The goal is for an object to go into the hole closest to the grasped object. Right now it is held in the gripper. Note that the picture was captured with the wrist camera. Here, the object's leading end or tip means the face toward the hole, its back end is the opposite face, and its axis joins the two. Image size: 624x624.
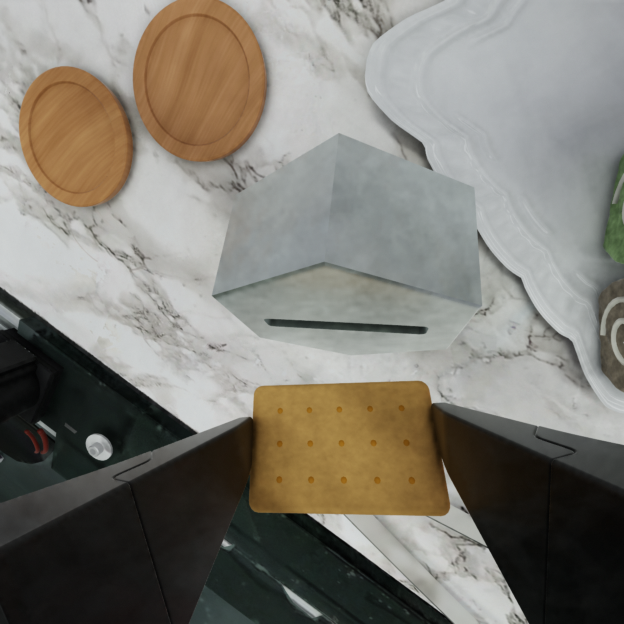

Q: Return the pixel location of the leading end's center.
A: (338, 384)
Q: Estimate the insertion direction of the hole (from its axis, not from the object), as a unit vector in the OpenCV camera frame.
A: [0.11, -0.94, 0.34]
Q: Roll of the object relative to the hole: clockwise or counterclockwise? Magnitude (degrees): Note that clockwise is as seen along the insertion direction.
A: Clockwise, 2 degrees
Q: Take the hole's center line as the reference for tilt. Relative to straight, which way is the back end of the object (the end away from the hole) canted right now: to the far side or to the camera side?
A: Camera side
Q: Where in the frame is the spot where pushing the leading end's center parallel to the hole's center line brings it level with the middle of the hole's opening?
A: (343, 324)
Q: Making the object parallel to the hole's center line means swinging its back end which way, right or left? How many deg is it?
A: Left, 7 degrees
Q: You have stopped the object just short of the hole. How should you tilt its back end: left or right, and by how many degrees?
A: Left, 7°
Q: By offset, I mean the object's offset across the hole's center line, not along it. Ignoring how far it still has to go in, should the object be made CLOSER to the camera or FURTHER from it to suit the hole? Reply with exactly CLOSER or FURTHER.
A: FURTHER
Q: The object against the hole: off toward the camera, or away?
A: toward the camera
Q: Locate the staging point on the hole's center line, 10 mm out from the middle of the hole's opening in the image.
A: (340, 352)
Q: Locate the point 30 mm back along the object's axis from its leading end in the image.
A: (341, 484)
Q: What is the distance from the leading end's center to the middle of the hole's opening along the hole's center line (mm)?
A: 22 mm
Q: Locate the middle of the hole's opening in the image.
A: (342, 326)
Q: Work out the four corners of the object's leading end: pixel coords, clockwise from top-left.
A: (254, 384), (426, 379), (423, 384), (260, 389)
